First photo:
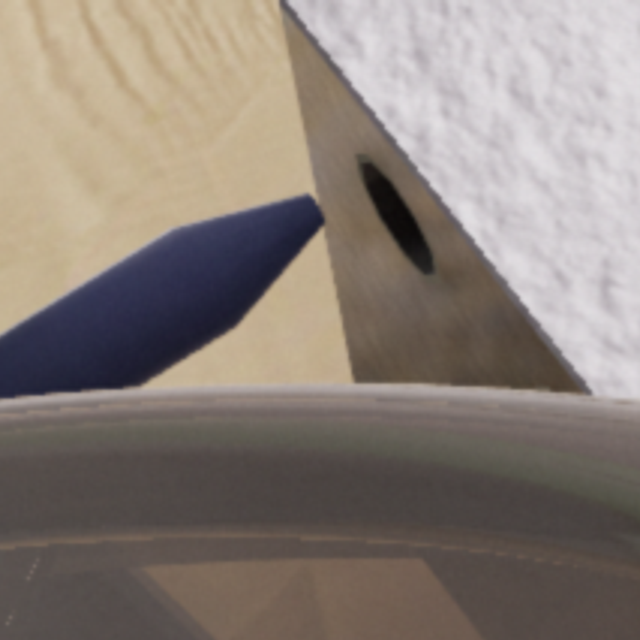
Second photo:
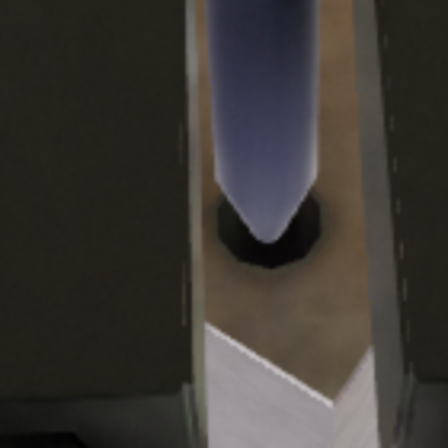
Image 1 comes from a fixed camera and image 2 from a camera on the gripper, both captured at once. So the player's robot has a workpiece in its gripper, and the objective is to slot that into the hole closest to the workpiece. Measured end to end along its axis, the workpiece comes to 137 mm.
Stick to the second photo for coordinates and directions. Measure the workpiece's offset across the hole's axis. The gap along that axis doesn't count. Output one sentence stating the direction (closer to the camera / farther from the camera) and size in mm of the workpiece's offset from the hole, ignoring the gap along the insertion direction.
The workpiece is 5.5 mm closer to the camera.
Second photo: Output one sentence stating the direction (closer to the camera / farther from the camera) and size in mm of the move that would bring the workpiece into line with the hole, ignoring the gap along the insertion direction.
Move it 5.5 mm farther from the camera.
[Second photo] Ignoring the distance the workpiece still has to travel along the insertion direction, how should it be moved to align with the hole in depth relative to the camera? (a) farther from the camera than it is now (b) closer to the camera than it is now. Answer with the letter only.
a
